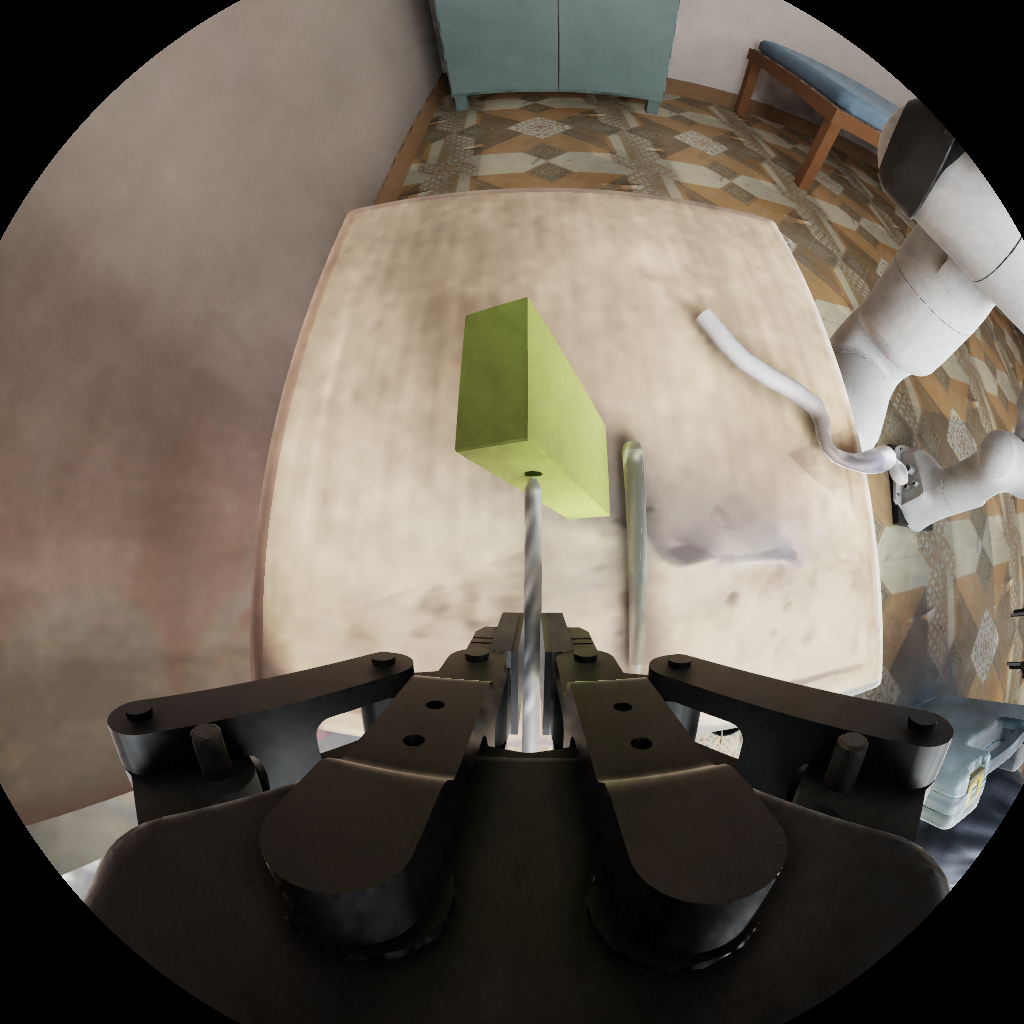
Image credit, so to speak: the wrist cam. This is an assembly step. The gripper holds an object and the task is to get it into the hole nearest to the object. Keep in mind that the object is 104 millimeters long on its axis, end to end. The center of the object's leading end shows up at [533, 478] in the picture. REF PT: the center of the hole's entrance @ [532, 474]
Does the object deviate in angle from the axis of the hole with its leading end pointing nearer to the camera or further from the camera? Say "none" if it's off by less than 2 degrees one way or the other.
Nearer

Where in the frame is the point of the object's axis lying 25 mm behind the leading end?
[532, 562]

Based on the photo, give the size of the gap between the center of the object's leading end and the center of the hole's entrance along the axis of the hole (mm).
1.3

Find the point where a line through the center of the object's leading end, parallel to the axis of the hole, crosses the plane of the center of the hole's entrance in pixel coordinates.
[533, 474]

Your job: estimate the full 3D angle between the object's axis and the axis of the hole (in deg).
13
